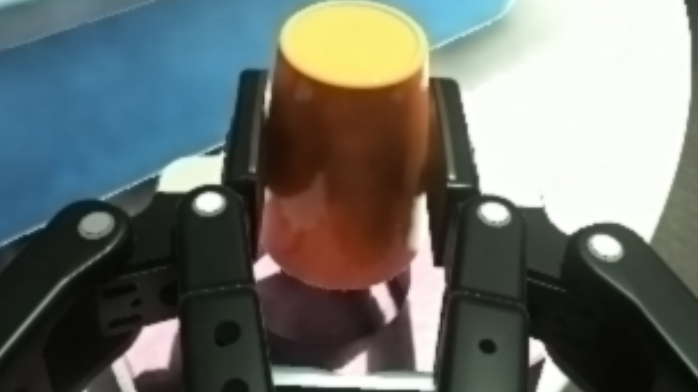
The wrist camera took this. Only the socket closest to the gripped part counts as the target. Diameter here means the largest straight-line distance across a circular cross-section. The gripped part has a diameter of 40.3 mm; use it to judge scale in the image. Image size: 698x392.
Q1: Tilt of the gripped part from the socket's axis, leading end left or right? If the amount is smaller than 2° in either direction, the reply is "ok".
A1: ok
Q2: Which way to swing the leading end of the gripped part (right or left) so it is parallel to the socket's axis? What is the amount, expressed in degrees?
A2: 1° right
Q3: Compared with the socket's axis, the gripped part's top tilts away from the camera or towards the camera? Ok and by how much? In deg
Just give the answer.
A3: 1° towards
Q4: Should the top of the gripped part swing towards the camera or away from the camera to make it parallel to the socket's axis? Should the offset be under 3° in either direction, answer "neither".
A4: neither
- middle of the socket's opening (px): (322, 266)
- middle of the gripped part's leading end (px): (340, 219)
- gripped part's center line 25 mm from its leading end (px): (346, 141)
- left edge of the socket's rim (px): (234, 261)
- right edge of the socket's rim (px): (411, 271)
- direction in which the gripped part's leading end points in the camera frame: [-0.04, 0.85, 0.53]
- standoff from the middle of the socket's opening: 17 mm
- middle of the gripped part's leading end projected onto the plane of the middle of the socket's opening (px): (338, 267)
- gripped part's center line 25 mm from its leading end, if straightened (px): (345, 139)
